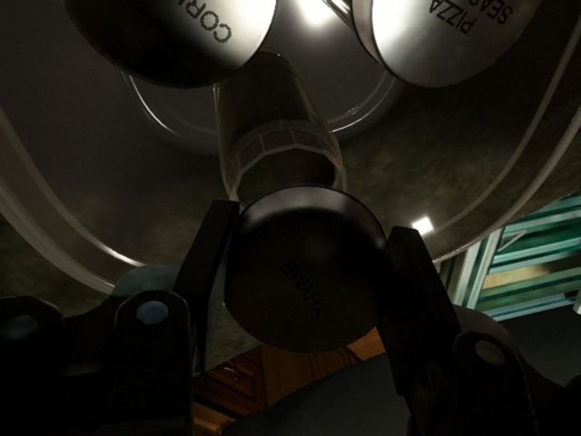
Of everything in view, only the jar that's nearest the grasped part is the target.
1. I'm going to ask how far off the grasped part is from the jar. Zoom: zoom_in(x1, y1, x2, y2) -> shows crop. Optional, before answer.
zoom_in(180, 130, 450, 400)
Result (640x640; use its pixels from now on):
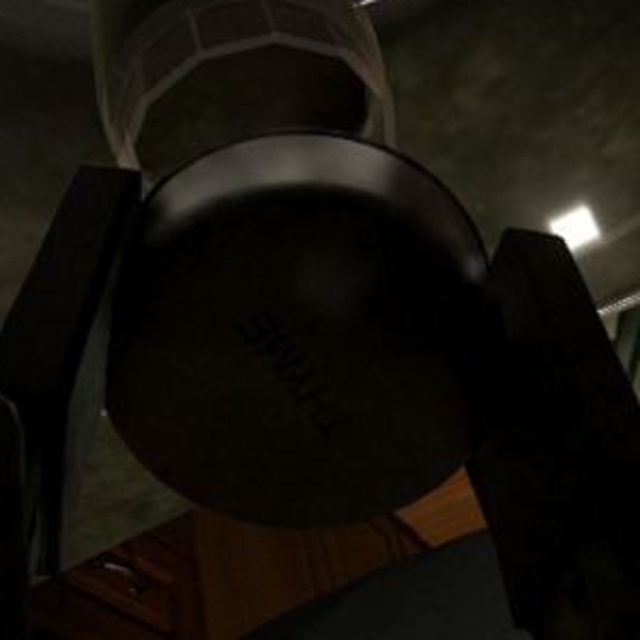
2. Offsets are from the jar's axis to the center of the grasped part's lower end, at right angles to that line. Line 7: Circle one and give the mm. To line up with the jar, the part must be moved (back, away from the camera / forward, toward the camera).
Forward, toward the camera, 4.5 mm
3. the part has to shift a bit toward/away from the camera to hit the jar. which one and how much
toward, 4.5 mm
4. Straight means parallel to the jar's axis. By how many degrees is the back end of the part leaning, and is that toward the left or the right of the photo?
8.9°, toward the left.
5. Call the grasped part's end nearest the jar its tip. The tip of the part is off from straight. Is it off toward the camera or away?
away
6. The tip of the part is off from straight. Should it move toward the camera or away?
toward
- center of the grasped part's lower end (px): (299, 304)
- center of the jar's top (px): (260, 158)
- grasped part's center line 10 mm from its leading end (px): (298, 352)
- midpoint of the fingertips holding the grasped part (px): (301, 259)
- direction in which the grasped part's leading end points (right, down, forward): [0.05, -0.42, 0.91]
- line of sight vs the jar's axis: 39.7°
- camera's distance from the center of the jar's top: 12.1 cm
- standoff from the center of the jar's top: 22.5 mm
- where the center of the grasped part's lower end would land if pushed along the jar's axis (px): (264, 183)
